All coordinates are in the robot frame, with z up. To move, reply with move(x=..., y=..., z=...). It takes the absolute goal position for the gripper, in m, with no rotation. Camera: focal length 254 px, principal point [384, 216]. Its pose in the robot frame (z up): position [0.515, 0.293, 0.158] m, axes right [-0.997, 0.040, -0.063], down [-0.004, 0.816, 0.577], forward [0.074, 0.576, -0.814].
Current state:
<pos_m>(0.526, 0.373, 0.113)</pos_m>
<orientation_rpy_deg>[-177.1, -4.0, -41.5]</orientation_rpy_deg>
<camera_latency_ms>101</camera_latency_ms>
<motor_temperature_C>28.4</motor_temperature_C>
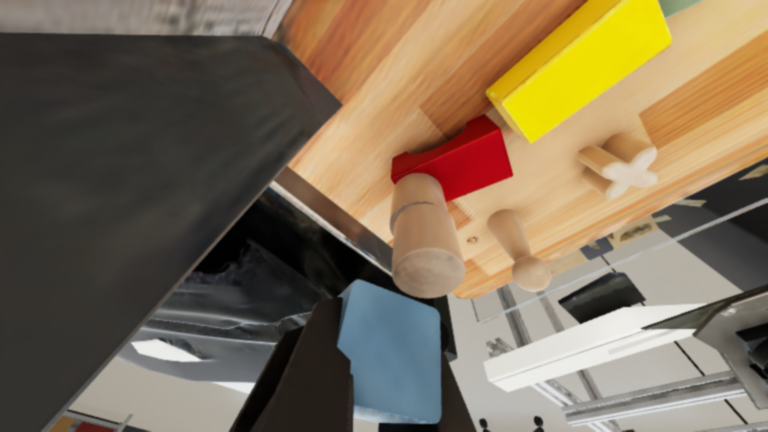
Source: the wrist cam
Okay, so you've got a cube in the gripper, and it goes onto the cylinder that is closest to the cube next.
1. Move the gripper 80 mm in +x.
move(x=0.606, y=0.373, z=0.113)
